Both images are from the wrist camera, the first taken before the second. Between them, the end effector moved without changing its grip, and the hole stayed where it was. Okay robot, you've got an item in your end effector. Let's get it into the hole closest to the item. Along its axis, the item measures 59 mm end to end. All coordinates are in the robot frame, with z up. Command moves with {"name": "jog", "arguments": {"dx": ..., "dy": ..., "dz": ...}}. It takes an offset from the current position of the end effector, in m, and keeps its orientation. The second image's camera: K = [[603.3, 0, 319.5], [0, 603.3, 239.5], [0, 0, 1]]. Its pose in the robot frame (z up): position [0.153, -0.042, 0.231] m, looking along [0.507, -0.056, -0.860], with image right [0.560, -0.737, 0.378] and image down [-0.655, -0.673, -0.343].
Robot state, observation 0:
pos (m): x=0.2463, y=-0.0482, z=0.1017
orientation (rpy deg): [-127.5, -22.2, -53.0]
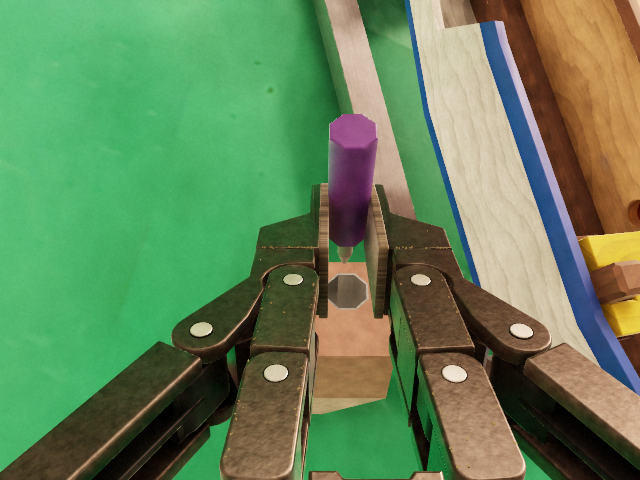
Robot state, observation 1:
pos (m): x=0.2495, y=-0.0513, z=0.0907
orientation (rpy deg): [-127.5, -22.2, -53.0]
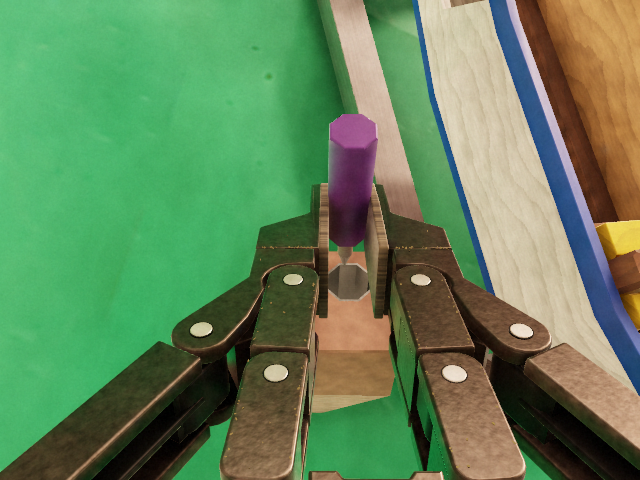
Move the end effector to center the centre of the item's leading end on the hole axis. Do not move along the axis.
{"name": "jog", "arguments": {"dx": -0.0053, "dy": -0.0045, "dz": 0.0023}}
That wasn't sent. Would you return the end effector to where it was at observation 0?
{"name": "jog", "arguments": {"dx": -0.0032, "dy": 0.0031, "dz": 0.0110}}
